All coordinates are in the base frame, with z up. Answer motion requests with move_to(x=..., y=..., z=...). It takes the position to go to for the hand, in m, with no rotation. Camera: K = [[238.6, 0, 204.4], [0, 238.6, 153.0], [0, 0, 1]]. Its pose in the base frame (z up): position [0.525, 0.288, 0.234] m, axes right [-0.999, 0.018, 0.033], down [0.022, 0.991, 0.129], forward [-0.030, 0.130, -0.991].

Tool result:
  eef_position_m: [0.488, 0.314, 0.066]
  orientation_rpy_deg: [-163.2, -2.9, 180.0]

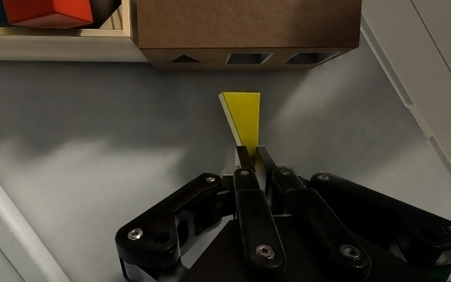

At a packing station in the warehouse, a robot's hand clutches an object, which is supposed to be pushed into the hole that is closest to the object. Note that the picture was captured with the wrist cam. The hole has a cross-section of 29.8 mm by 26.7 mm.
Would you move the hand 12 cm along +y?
move_to(x=0.488, y=0.434, z=0.066)
